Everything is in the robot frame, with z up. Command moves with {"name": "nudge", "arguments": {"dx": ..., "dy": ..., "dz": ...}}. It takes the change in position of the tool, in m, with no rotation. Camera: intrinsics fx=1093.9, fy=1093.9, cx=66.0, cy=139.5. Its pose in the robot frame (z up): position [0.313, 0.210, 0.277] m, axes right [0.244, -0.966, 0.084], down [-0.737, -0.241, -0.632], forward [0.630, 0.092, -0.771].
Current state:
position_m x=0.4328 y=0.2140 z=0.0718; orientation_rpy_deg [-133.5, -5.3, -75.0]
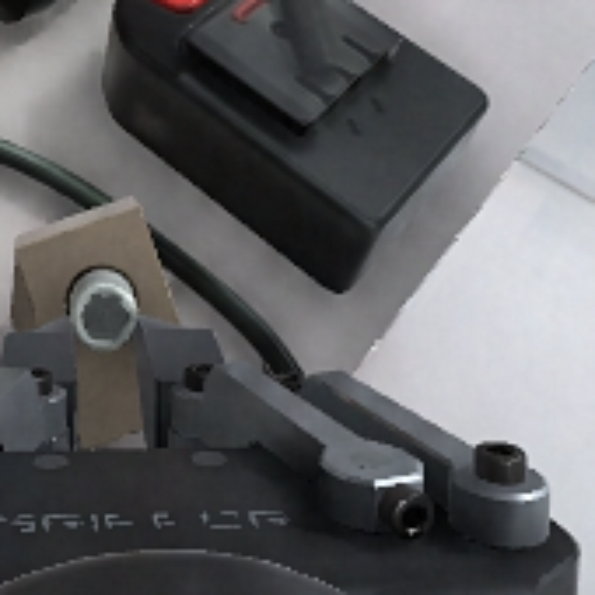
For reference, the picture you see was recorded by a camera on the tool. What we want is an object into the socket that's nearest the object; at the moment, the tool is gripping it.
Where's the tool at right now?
x=0.4328 y=0.2140 z=0.0718

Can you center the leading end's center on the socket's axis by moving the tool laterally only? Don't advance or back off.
{"name": "nudge", "arguments": {"dx": -0.0010, "dy": -0.0007, "dz": -0.0010}}
